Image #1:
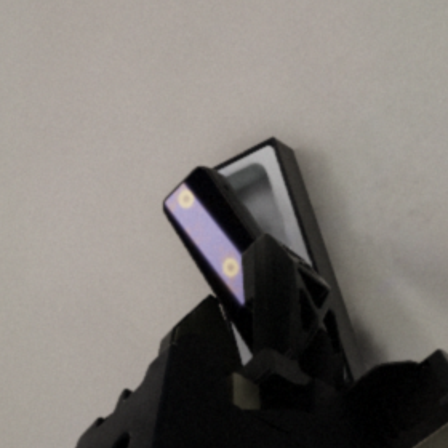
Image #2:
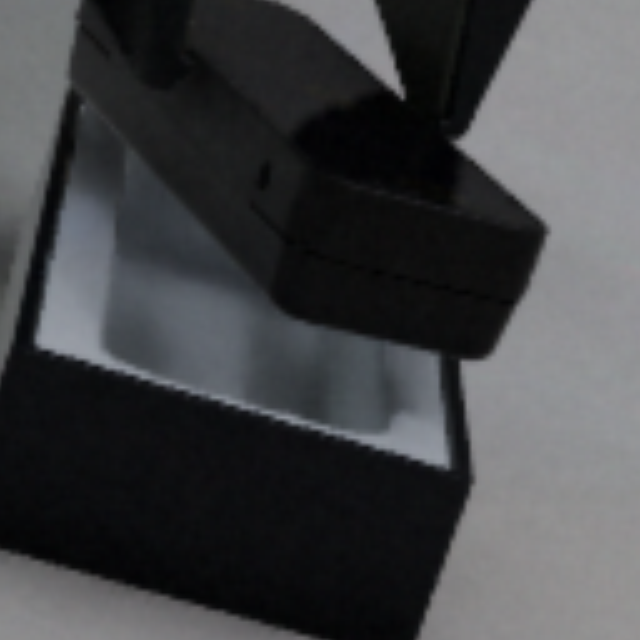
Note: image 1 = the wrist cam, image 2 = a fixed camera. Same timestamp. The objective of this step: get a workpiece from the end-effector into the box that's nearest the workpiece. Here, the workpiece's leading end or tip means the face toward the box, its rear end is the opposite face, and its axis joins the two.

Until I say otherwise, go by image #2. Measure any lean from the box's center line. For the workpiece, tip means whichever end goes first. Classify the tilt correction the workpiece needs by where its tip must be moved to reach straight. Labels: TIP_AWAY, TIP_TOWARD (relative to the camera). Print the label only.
TIP_AWAY
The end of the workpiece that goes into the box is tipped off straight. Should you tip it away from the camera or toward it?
away
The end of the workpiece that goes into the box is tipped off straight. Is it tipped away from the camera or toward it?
toward
